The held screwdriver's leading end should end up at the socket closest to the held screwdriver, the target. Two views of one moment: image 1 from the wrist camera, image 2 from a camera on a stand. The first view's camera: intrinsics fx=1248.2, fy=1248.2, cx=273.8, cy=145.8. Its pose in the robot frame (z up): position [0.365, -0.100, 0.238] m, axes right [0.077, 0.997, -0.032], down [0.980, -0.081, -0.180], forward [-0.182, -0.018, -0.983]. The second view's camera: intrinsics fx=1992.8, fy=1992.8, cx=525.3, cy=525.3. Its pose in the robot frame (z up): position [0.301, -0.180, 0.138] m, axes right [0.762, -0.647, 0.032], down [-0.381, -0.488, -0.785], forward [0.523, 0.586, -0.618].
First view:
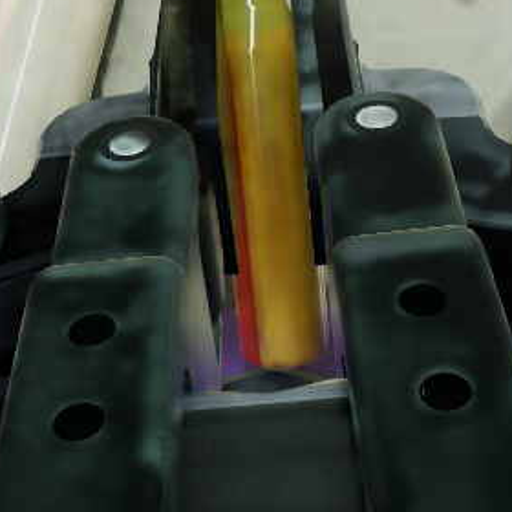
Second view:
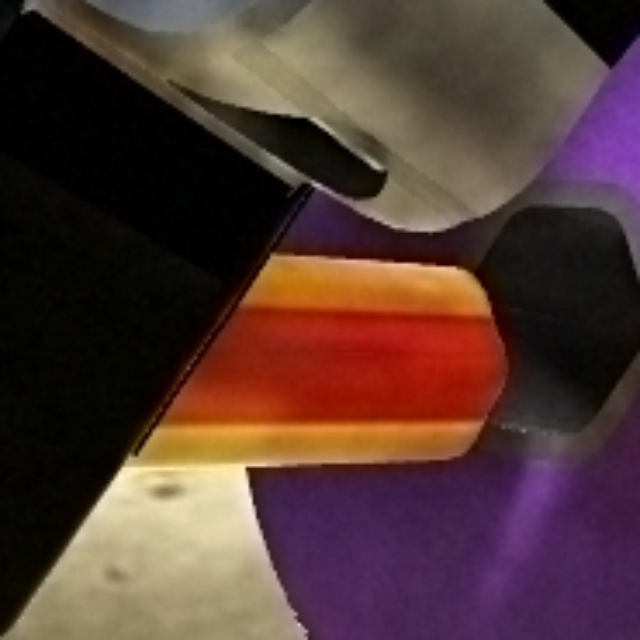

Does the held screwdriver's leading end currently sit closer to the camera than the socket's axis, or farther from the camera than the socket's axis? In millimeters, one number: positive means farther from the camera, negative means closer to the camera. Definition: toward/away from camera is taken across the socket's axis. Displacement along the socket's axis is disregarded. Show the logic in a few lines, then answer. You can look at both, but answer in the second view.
The second view: leading end at (444, 361), socket at (548, 319)
The first view: leading end at (286, 355), socket at (266, 400)
Let g be the gap along the axis, d the offset away from the second view's camera, and s the offset downward in the second view
s ≈ 3.6 mm
In the second view it looks 5.4 mm out along the axis: 0.65 g + 0.76 d - 0.02 s = 5.4
In the first view it looks 3.1 mm across the axis (right is positive): 0.97 d - 0.25 s = 3.1
Solving: g = 3.6 mm, d = 4.1 mm
Answer: 4.1
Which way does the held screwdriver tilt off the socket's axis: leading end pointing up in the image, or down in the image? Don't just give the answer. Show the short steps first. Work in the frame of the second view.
Leading end at (444, 361)
10 mm back along its center line: (314, 359)
If it were straight, that would be at (320, 337)
The difference has a component of 23.0 px down in the image
At about 18.32 px/mm, that's 23.0 / 18.32 = 1.3 mm
Its tail end leans asin(1.3 / 10) = 7° that way, so its leading end points up in the image
Answer: Up
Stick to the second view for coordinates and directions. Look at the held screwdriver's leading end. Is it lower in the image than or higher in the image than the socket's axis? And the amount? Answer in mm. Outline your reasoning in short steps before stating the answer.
Leading end at (444, 361), socket at (548, 319)
Gap along the axis ≈ 3.5 mm
Pushed straight in, it lands at (484, 369)
Its miss has a component of 61.9 px down in the image
Scale that way ≈ 17.0 px/mm
Offset = 61.9 / 17.0 = 3.6 mm
Answer: 3.6 mm lower
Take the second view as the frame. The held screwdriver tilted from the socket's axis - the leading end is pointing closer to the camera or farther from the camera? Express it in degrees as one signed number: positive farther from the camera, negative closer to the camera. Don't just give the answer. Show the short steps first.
Leading end at (444, 361)
10 mm back along its center line: (314, 359)
If it were straight, that would be at (320, 337)
The difference has a component of 3.3 px farther from the camera
At about 12.62 px/mm, that's 3.3 / 12.62 = 0.3 mm
Its tail end leans asin(0.3 / 10) = 2° that way, so its leading end points closer to the camera
Answer: -2
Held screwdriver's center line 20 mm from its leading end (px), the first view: (271, 208)
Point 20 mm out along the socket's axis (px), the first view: (252, 258)
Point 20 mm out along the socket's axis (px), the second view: (298, 261)
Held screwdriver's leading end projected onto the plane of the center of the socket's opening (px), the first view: (288, 379)
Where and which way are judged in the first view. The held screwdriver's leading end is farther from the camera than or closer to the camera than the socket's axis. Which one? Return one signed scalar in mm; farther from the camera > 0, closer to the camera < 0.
4.6
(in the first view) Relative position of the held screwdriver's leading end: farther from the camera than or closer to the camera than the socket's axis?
Farther
